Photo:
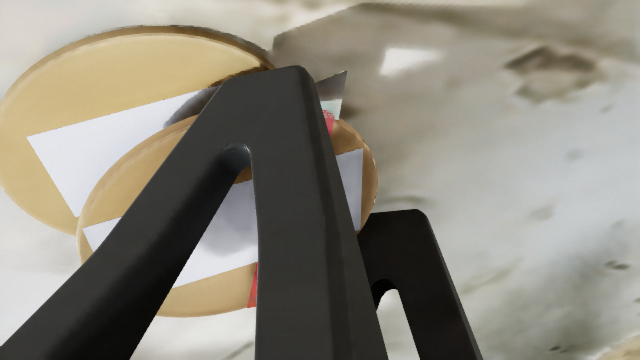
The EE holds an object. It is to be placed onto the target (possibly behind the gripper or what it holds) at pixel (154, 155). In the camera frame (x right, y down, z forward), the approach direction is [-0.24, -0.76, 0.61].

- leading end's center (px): (234, 219)
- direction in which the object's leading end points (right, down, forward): [-0.34, -0.71, 0.62]
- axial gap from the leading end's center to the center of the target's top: 12.1 mm
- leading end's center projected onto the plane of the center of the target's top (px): (223, 170)

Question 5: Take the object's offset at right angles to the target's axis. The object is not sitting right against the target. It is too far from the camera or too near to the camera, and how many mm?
Too far from the camera, by 7.4 mm.

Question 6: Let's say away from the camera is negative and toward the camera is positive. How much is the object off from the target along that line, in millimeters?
-7.4 mm

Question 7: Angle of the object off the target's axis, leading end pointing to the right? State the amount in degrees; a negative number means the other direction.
-6

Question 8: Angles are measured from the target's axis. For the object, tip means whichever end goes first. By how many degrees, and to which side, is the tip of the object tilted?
6° to the left

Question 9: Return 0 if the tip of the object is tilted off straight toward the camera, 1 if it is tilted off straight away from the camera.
1

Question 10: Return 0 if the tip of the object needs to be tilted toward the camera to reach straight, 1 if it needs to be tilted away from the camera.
0
